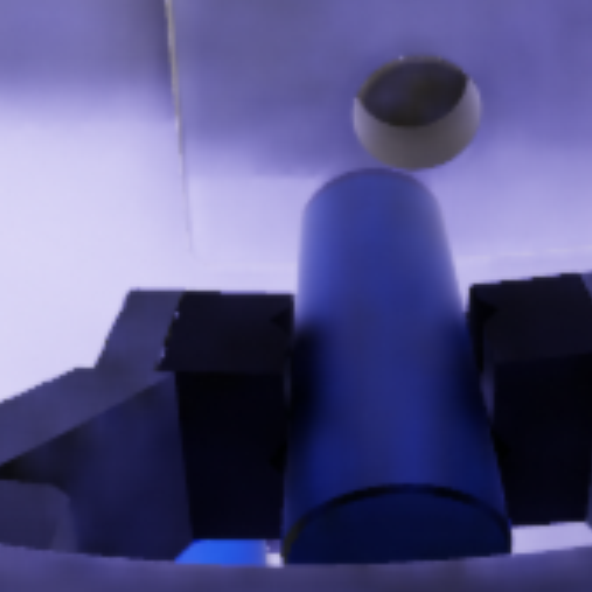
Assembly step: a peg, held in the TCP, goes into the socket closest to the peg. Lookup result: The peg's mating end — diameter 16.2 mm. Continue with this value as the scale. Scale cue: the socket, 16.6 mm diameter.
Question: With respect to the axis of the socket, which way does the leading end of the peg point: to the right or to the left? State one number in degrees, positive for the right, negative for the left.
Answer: 0
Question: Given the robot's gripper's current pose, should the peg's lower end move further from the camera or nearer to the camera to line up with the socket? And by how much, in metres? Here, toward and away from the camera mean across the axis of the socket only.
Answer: nearer, 0.003 m
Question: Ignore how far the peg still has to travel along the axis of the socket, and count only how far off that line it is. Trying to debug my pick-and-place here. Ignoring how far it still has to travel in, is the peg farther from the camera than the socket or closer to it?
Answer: Farther
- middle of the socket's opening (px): (417, 114)
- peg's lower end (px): (372, 228)
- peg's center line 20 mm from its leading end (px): (379, 331)
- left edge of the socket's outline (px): (353, 122)
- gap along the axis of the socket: 0.023 m
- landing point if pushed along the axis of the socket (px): (367, 142)
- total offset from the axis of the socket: 0.008 m
